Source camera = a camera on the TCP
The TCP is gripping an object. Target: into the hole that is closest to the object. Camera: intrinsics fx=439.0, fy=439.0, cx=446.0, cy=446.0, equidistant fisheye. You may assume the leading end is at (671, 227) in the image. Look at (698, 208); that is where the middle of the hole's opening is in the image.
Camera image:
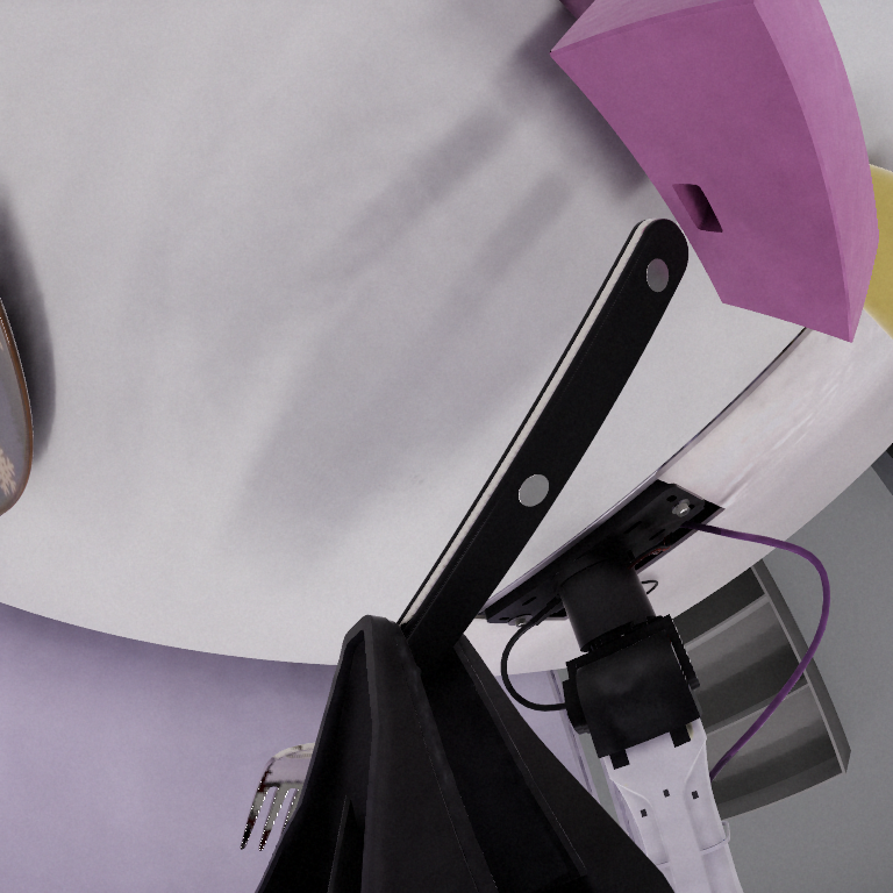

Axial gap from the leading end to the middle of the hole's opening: 10.1 mm
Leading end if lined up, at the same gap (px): (682, 242)
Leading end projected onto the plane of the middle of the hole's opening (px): (688, 192)
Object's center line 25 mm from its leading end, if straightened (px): (618, 327)
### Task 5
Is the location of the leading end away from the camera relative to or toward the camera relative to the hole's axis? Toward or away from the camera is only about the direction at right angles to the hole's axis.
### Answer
Toward
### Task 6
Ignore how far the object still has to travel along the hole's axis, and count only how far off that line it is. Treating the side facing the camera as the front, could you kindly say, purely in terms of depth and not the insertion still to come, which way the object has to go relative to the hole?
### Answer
Toward the back
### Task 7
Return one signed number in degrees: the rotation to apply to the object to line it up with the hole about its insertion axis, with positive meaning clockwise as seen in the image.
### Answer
7
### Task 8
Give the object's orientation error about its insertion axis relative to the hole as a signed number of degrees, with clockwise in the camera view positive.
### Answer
-7°
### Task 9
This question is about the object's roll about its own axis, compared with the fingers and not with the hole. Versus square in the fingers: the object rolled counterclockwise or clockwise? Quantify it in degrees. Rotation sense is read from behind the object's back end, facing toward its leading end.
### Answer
5° counterclockwise
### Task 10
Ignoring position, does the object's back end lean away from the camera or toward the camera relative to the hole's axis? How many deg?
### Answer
0°
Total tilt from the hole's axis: 0°
